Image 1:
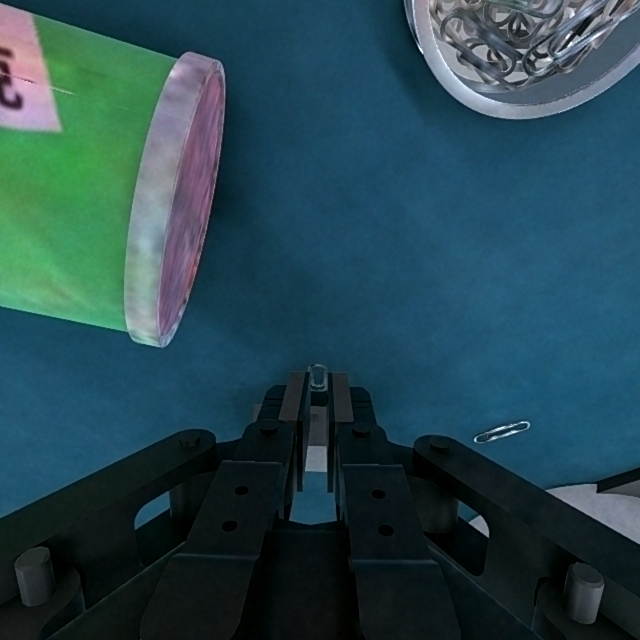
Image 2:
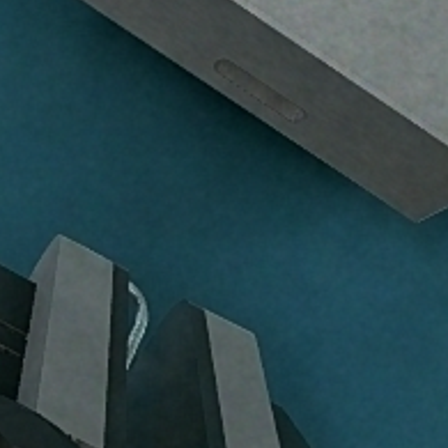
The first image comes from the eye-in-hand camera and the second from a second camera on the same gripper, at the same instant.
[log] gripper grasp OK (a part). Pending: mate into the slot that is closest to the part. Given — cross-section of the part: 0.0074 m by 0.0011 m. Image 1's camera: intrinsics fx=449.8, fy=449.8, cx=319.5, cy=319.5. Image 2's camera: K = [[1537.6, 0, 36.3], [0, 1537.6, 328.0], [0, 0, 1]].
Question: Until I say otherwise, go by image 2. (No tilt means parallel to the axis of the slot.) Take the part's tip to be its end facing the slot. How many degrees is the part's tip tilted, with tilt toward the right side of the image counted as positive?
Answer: -6°

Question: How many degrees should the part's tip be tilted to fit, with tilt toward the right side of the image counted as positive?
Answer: 6°

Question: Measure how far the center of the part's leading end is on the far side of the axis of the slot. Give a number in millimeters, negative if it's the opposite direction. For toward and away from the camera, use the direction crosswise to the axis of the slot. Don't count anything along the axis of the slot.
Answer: -0.5

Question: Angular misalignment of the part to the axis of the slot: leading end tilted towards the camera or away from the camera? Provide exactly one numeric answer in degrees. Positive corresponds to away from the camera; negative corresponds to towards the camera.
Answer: 10

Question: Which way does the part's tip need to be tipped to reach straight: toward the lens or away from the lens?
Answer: Toward the lens, by 10°.
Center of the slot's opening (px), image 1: (306,417)
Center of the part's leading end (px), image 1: (317,390)
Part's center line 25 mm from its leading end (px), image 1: (319,367)
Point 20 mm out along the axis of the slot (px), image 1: (310,395)
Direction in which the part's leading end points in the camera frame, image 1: [-0.04, 0.44, 0.90]
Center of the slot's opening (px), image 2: (260,91)
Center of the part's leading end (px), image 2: (125,279)
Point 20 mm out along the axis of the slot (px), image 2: (164,252)
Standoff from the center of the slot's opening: 24.6 mm
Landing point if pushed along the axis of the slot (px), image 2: (245,79)
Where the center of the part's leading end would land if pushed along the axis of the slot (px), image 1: (310,418)
